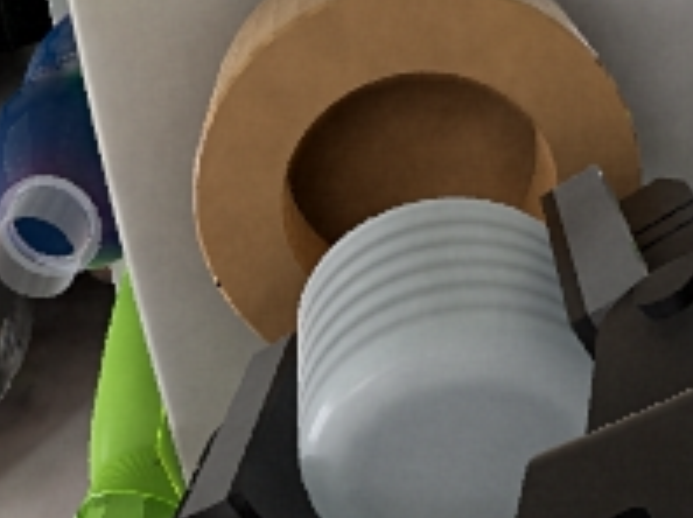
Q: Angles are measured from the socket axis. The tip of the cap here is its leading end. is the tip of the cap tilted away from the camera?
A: no
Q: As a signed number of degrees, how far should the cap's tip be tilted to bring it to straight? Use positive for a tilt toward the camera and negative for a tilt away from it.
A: -4.9°
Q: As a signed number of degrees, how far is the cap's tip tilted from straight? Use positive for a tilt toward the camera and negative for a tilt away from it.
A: +4.9°
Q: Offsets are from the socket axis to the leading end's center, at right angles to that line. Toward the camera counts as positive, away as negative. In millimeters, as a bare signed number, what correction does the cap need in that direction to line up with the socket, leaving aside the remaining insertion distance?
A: 7.0
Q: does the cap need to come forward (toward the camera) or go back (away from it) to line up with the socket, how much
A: forward, 7.0 mm
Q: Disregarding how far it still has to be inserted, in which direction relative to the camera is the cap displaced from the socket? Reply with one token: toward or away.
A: away
